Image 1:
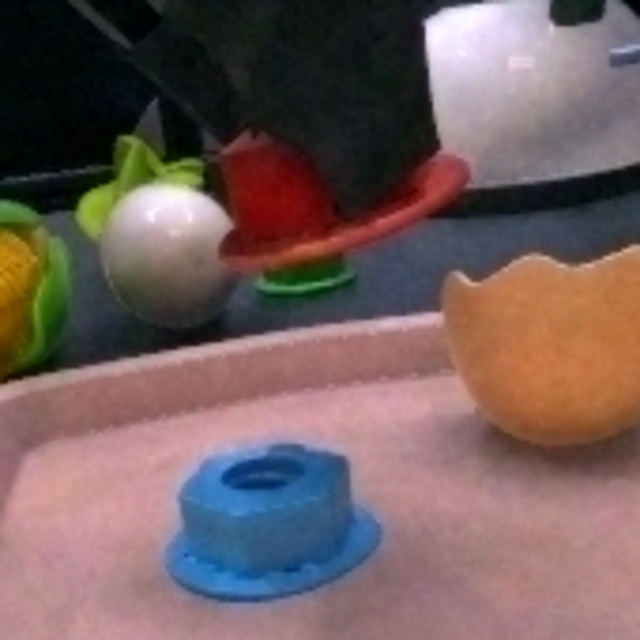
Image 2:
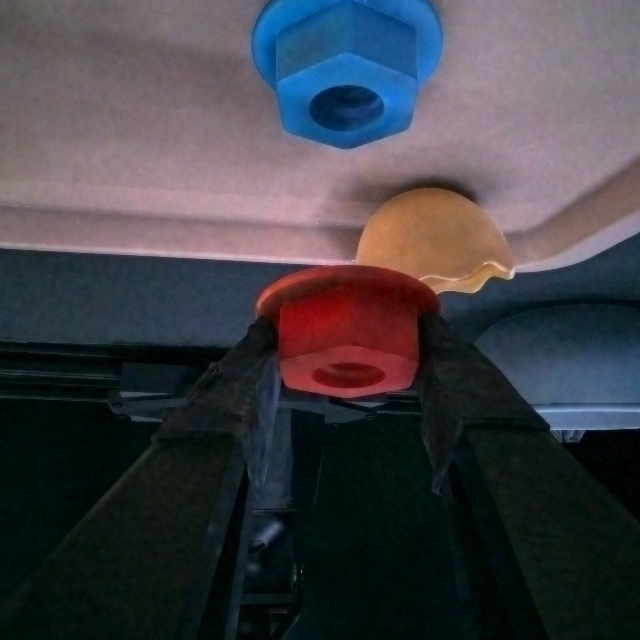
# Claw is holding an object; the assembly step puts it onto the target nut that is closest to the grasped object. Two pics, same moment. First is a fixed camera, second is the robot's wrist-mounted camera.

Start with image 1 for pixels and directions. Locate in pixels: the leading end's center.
[342, 221]
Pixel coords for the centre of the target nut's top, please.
[263, 472]
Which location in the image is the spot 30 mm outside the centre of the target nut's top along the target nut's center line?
[235, 260]
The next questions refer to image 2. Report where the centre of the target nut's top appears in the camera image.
[346, 110]
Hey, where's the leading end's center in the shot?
[347, 310]
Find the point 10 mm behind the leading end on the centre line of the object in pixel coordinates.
[347, 359]
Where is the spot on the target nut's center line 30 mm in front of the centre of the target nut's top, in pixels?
[346, 271]
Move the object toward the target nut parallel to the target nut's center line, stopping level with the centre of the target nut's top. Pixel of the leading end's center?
[347, 156]
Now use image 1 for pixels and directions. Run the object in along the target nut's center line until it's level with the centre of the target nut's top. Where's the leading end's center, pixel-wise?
[358, 451]
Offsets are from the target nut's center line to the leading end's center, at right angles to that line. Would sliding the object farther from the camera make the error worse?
Yes
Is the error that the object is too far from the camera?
Yes
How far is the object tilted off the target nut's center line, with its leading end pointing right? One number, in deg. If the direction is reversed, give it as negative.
11
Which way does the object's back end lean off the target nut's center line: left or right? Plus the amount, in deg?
left, 11°
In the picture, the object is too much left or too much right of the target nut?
Too much right
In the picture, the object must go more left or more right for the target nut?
More left
